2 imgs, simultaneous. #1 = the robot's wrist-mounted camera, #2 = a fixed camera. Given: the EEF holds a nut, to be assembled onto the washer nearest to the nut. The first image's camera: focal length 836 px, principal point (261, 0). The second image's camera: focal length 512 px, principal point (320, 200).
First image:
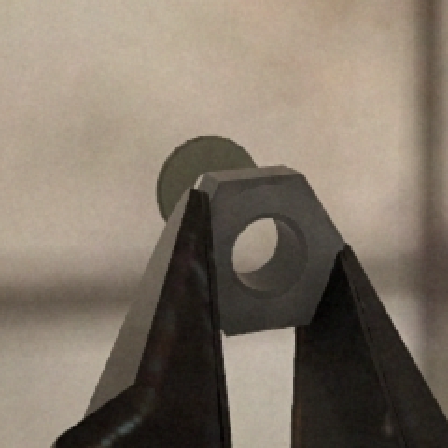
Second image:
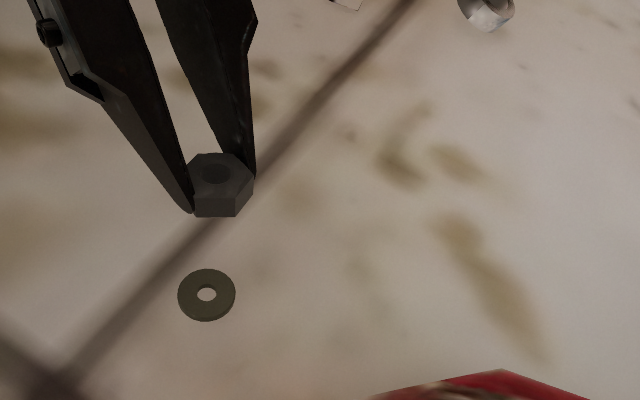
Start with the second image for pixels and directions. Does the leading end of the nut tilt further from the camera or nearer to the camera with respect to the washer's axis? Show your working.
If it were straight, the nut would be seen about 39° from end-on
It's seen about 45° from end-on
Its tail end leans 45 - 39 = 6° further from the camera, so its leading end points nearer to the camera
Answer: nearer
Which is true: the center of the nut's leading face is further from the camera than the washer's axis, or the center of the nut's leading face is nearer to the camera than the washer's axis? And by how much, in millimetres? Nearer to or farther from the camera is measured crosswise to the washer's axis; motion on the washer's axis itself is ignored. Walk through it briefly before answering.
The second image: leading end at (216, 196), washer at (206, 292)
The first image: leading end at (245, 237), washer at (211, 190)
Let g be the gap along the axis, d the offset away from the second image's camera, and s the offset to the right in the second image
s ≈ 1.7 mm
In the second image it looks 22.4 mm out along the axis: 0.49 g + 0.87 d - 0.01 s = 22.4
In the first image it looks 4.6 mm out along the axis: 0.31 g - 0.64 d - 0.71 s = 4.6
Solving: g = 33.3 mm, d = 7.0 mm
Answer: further, 7.0 mm
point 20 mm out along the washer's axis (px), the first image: (259, 201)
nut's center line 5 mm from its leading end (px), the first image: (259, 248)
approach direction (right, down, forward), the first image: [-0.35, 0.14, 0.92]
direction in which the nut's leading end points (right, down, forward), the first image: [-0.30, 0.05, 0.95]
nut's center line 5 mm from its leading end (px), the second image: (216, 181)
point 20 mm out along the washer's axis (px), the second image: (207, 252)
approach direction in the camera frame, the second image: [-0.18, 0.63, 0.76]
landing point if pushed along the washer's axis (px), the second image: (213, 270)
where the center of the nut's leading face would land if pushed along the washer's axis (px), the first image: (167, 209)
